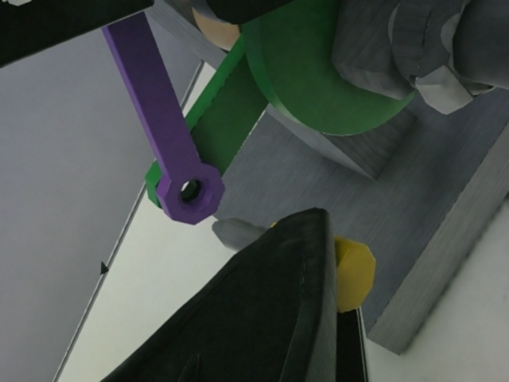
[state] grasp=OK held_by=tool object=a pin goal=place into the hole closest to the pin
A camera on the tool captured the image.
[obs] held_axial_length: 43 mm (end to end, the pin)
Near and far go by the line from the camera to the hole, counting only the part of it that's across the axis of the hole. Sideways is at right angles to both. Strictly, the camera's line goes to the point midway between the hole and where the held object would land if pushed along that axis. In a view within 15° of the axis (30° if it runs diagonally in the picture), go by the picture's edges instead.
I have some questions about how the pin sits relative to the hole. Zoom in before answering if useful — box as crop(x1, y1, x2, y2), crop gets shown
crop(110, 130, 280, 300)
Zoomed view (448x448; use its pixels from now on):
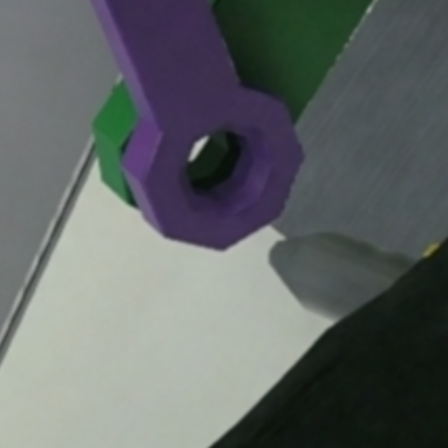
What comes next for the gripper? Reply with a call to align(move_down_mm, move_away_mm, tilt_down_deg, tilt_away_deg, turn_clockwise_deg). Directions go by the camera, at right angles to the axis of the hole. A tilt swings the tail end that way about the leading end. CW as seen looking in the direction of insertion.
align(-3.5, 5.4, 11, -4, 0)
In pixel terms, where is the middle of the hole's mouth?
[225, 169]
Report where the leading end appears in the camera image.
[278, 254]
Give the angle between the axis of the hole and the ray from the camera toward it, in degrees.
34 degrees
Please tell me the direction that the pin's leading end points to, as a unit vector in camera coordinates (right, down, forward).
[-0.67, -0.20, 0.72]
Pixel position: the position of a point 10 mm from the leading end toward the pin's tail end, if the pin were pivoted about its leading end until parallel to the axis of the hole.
[332, 296]
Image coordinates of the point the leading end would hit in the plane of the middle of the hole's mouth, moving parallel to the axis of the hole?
[171, 170]
